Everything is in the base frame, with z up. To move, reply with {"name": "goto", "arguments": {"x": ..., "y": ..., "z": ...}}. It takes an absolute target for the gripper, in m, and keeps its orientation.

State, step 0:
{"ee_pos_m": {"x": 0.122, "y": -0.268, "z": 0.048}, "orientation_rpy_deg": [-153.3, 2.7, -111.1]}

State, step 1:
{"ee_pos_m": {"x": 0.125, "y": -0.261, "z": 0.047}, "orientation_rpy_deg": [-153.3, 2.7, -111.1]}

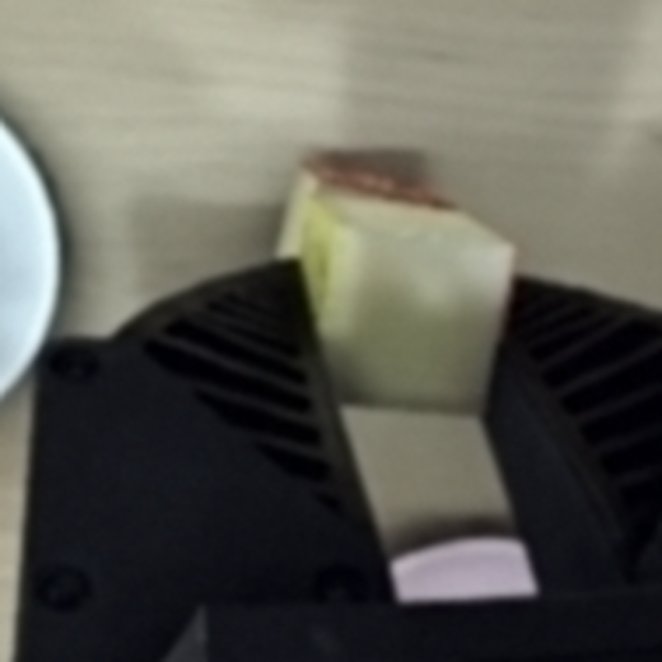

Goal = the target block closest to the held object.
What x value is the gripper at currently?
0.125 m

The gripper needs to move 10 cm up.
{"name": "goto", "arguments": {"x": 0.125, "y": -0.261, "z": 0.147}}
